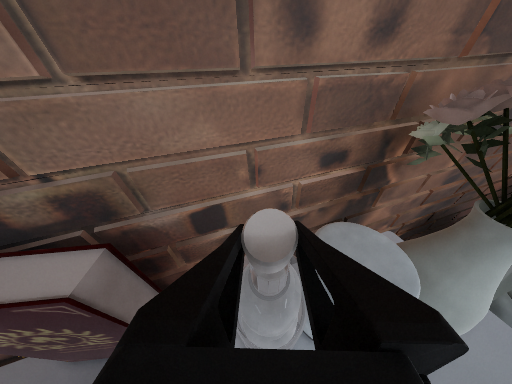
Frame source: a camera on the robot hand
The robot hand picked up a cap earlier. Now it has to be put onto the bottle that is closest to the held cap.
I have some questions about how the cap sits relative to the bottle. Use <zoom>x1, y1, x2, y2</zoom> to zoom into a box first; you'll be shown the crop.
<zoom>220, 200, 330, 310</zoom>
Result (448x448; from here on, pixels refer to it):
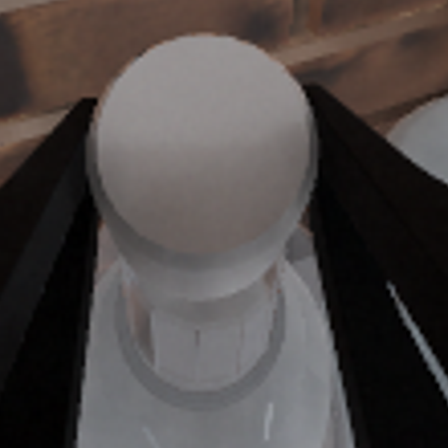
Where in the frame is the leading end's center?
(199, 188)
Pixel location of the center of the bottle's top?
(200, 241)
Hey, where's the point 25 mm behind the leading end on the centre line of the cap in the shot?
(200, 145)
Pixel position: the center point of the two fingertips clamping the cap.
(198, 118)
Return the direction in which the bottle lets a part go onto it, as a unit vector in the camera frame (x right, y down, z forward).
[0.04, 0.78, 0.62]
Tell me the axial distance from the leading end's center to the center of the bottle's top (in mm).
8.4 mm
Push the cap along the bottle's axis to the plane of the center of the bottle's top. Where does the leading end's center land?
(199, 212)
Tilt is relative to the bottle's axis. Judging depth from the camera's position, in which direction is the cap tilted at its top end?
Toward the camera's position
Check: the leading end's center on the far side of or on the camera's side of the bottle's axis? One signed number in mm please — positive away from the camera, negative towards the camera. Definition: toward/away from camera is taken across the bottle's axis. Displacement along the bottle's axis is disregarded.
6.0
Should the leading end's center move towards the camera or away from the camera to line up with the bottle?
towards
